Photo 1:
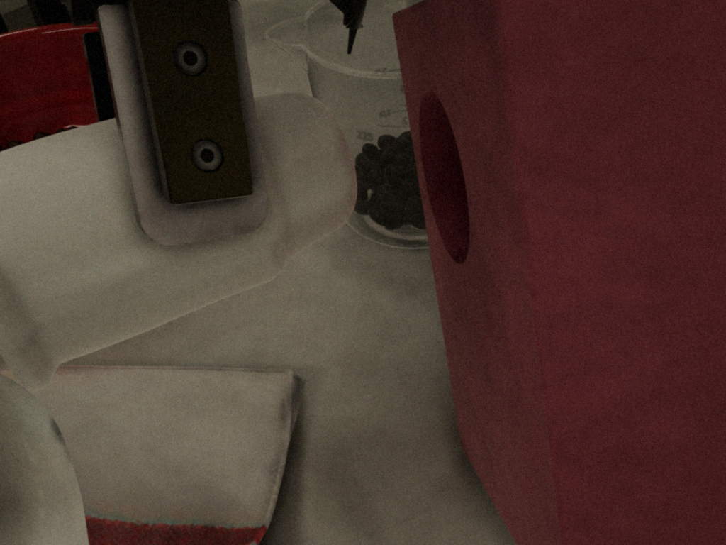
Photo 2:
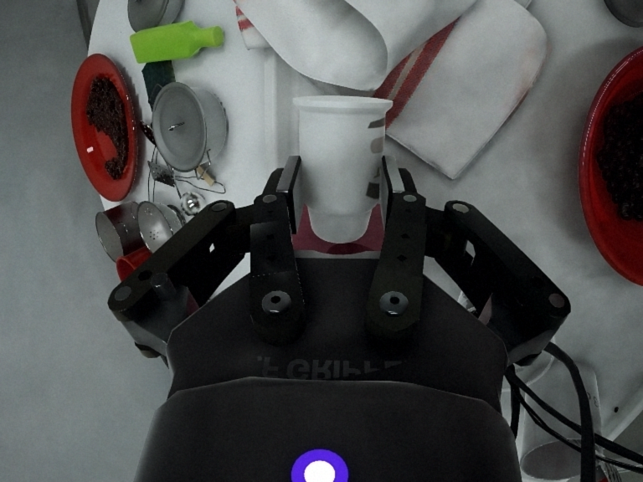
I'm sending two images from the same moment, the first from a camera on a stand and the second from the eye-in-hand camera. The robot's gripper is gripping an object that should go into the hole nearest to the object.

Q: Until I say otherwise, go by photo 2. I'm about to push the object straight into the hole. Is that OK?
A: Not yet. Tilt the object's rear end 14° to the right and 3° toward the viewer, pivoting on its leading end. Shift the object 16.4 mm to the right and 17.5 mm away from the viewer. Then guide it straight in.
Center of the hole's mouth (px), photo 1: [442, 178]
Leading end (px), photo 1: [337, 153]
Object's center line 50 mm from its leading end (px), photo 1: [100, 235]
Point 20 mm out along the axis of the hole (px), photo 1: [361, 195]
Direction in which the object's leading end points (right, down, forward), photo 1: [0.89, -0.36, 0.28]
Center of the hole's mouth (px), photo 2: [359, 263]
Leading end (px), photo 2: [338, 234]
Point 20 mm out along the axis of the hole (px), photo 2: [369, 237]
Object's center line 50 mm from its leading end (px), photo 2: [341, 141]
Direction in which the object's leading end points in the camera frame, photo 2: [-0.01, 0.88, 0.48]
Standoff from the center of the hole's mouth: 25.8 mm
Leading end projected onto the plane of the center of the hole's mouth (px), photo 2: [327, 270]
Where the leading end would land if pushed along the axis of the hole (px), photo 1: [456, 129]
